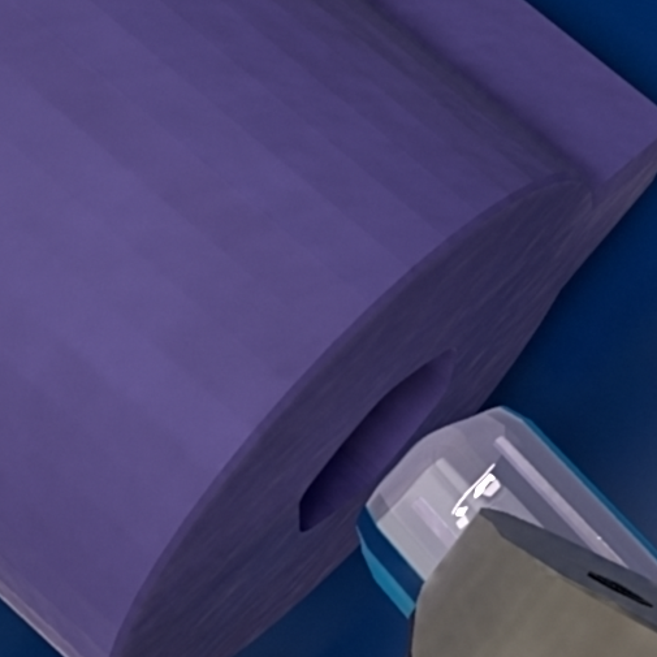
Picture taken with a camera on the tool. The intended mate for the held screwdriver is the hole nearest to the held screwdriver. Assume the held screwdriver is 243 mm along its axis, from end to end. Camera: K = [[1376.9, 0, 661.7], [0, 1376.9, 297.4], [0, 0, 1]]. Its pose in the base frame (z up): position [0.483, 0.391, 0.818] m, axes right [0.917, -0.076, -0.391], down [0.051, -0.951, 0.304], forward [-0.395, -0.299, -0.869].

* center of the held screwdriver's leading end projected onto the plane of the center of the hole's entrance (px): (387, 435)

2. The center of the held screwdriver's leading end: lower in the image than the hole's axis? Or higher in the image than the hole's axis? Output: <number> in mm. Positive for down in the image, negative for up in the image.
-0.9

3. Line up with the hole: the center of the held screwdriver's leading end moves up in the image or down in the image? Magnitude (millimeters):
down, 0.9 mm
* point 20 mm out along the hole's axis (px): (522, 563)
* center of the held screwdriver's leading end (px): (425, 468)

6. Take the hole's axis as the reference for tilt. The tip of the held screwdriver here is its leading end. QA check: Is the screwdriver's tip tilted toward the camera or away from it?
The tip is tilted 12° away from the camera.

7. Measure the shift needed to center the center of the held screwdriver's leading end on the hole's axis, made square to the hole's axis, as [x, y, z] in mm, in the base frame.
[0.2, 0.3, 1.8]

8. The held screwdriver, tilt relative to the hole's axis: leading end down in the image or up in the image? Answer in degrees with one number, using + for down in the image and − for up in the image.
-6

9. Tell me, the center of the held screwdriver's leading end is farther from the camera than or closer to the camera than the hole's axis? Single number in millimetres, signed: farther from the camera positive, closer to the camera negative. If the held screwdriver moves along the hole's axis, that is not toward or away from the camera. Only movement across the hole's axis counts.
+1.6

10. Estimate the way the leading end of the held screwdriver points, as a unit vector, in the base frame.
[-0.80, 0.56, -0.23]
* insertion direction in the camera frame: [-0.77, -0.63, 0.13]
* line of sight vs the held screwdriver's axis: 68°
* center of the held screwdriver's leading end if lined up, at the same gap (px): (417, 473)
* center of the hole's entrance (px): (379, 440)
